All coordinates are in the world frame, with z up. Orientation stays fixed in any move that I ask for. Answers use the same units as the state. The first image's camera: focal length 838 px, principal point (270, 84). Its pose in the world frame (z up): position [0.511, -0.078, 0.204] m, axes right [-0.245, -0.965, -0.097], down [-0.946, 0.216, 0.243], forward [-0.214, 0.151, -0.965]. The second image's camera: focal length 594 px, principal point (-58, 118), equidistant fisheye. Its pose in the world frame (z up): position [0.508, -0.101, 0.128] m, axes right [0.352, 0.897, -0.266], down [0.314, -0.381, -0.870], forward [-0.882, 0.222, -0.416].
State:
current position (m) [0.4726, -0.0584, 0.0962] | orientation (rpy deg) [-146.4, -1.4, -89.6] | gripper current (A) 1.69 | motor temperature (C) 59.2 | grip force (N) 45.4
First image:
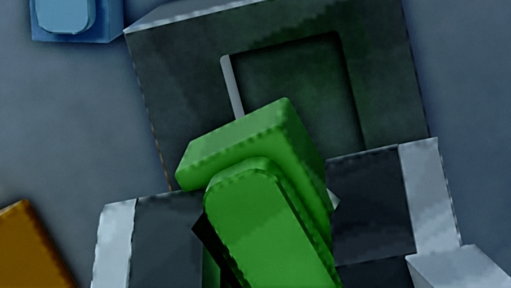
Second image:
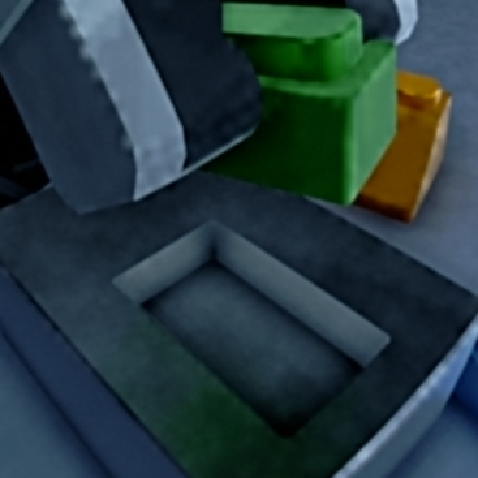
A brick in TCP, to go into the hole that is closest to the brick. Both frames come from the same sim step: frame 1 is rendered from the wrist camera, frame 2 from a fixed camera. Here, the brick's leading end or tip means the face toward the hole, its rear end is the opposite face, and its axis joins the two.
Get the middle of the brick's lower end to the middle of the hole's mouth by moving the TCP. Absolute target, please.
[0.4743, -0.0592, 0.0705]

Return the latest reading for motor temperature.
59.2 C
